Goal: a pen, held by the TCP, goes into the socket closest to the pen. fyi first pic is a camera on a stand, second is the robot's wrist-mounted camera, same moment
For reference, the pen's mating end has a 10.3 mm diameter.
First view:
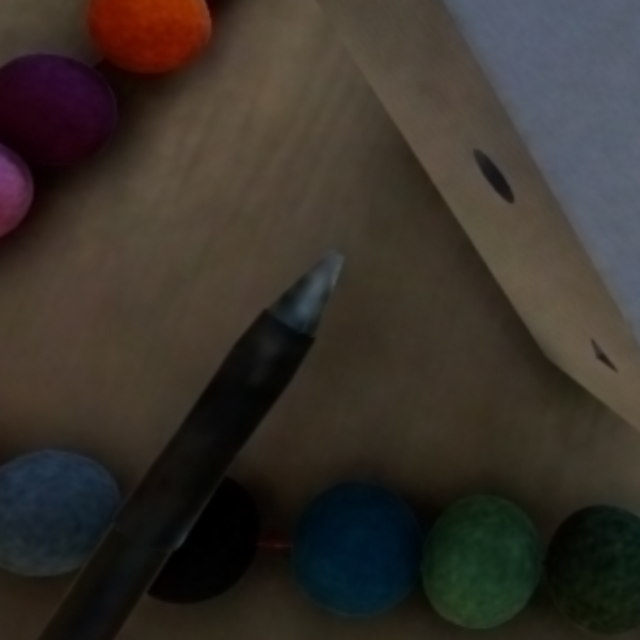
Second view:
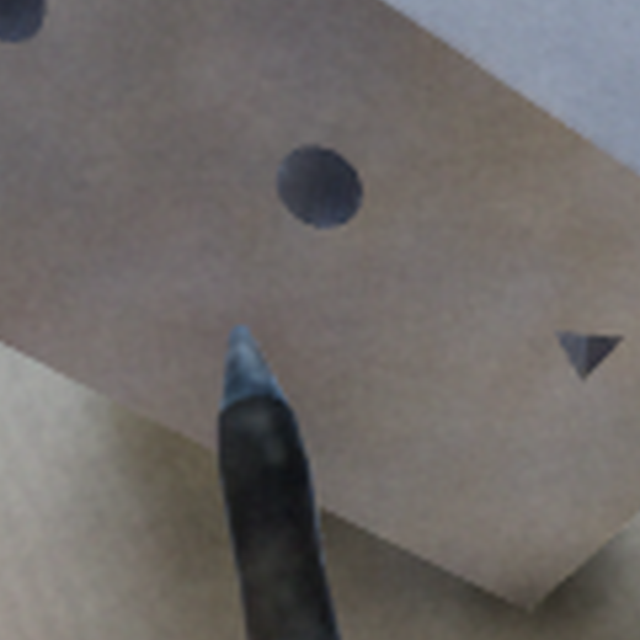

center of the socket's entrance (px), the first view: [493, 176]
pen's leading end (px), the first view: [338, 253]
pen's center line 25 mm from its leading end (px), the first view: [246, 389]
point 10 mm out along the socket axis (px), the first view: [445, 210]
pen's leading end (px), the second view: [239, 331]
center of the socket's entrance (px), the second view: [319, 188]
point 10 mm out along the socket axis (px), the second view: [304, 238]
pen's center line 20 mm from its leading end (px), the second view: [265, 471]
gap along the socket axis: 28 mm
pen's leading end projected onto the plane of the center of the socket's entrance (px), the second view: [285, 185]
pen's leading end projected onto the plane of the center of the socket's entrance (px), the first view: [477, 156]
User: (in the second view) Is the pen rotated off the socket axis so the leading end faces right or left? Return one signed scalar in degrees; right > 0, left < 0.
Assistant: -22
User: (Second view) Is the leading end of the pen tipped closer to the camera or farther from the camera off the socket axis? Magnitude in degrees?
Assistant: 2° closer
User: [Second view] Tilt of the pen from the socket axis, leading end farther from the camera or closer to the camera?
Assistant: closer
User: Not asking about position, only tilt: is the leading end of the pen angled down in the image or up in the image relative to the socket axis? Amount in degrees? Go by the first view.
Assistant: 21° up
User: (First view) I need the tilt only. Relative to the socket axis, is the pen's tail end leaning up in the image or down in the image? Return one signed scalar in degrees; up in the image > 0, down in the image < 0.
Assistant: -21
